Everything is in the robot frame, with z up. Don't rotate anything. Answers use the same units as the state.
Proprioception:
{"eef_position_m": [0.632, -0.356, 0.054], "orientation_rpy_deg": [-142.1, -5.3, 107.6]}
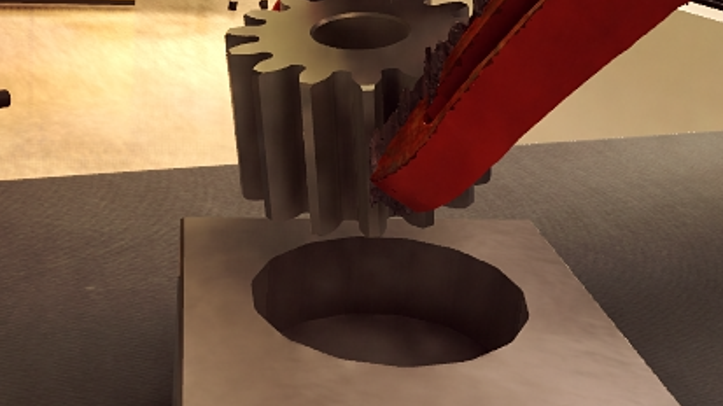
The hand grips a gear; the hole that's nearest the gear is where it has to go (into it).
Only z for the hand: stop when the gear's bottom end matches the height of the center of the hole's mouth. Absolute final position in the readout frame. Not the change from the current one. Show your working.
Now at [0.632, -0.356, 0.054]
Move by [0.000, 0.000, -0.014]
x: 0.632 + 0.000 = 0.632
y: -0.356 + 0.000 = -0.356
z: 0.054 - 0.014 = 0.040
Answer: [0.632, -0.356, 0.040]
